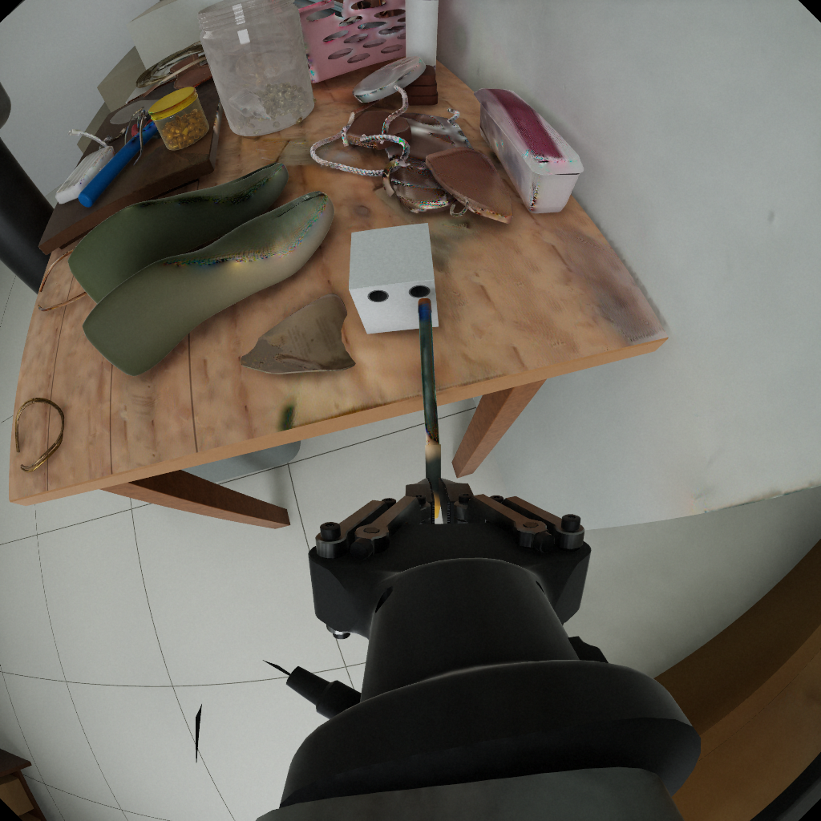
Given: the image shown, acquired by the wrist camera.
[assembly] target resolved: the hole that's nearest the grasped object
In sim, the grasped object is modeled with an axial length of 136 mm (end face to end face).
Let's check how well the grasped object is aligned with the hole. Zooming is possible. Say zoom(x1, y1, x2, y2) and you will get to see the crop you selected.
zoom(380, 250, 480, 350)
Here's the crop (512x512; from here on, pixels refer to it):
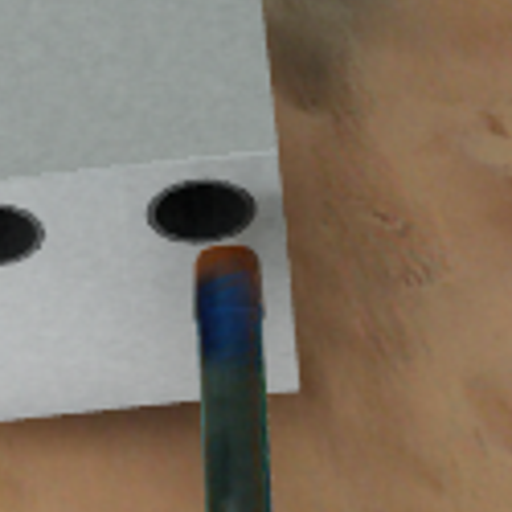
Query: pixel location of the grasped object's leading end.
(226, 250)
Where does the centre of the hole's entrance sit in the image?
(201, 212)
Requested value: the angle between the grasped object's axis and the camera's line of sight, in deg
69 deg
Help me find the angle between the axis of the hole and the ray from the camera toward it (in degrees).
53 deg
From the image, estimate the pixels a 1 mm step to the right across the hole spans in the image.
7.9
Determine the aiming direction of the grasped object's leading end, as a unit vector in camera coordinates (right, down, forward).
[-0.04, -1.00, 0.08]
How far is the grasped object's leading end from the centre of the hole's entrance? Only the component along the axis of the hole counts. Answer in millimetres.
7.6 mm
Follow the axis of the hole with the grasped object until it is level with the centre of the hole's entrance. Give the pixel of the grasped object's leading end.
(222, 202)
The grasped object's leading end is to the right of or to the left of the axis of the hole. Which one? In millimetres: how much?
Right, 2.8 mm
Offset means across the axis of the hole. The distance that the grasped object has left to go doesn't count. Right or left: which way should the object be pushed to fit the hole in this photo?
It should be pushed to the left.
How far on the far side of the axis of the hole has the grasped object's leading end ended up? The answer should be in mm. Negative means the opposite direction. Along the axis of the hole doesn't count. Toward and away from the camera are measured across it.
-1.7
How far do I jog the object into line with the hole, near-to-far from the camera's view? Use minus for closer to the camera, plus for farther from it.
+1.7 mm
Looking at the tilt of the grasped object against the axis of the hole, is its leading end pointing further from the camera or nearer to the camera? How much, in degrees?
Nearer, 15 deg
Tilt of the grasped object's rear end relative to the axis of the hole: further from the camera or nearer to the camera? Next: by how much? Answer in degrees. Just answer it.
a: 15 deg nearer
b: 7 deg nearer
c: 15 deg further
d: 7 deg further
c
